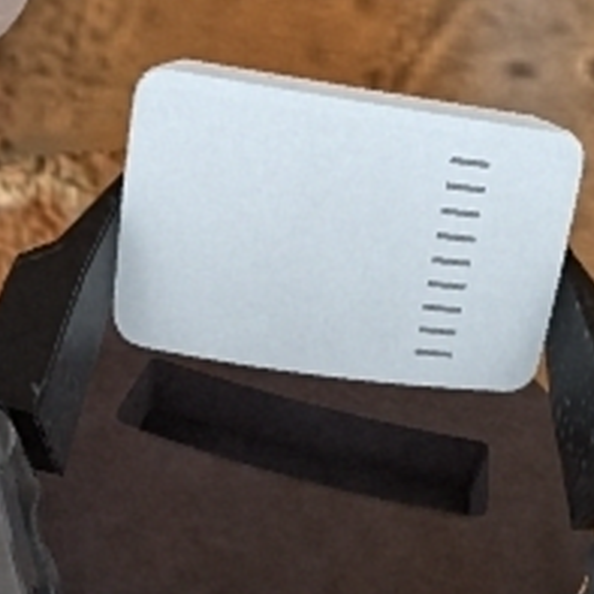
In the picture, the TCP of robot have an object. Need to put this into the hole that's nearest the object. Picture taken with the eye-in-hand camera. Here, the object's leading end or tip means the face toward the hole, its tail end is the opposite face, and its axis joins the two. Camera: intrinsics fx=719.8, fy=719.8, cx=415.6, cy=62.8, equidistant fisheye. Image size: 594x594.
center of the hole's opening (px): x=306, y=439
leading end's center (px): x=324, y=354
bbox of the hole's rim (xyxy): [111, 355, 489, 519]
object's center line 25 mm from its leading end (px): x=343, y=235
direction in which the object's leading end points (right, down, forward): [-0.17, 0.98, 0.03]
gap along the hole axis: 27 mm
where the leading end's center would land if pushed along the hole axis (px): x=307, y=442
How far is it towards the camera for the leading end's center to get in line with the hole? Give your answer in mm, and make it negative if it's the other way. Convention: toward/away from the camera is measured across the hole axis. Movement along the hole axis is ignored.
-1
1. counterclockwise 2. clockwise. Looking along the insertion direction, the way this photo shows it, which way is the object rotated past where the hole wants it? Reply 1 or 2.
1
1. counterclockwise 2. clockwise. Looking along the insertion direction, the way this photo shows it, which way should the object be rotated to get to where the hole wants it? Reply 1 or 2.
2
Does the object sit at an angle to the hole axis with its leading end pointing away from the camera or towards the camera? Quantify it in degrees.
15° towards
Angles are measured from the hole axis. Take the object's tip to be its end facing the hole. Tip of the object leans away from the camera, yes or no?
No
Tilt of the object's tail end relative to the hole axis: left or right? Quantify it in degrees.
2° left
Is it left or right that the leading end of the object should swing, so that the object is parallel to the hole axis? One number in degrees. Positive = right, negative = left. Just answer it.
-2
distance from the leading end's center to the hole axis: 1 mm
